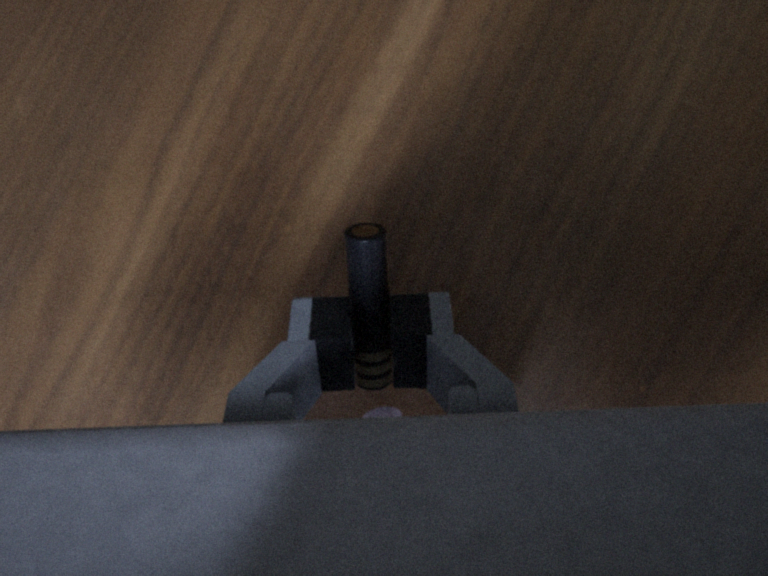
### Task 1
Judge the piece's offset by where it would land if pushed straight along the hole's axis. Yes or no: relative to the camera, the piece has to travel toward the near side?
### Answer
Yes
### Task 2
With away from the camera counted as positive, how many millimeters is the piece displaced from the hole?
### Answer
3.9 mm
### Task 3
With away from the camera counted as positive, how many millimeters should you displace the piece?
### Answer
-3.9 mm
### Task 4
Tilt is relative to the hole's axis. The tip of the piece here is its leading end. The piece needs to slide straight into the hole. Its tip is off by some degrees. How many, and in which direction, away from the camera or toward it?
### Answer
8 degrees, away from the camera.
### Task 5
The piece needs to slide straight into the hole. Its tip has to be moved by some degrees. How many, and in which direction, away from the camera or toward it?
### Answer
8 degrees, toward the camera.
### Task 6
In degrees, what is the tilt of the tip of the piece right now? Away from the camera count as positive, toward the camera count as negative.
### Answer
+8°
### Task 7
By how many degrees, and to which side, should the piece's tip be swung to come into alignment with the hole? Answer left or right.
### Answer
7 degrees, right
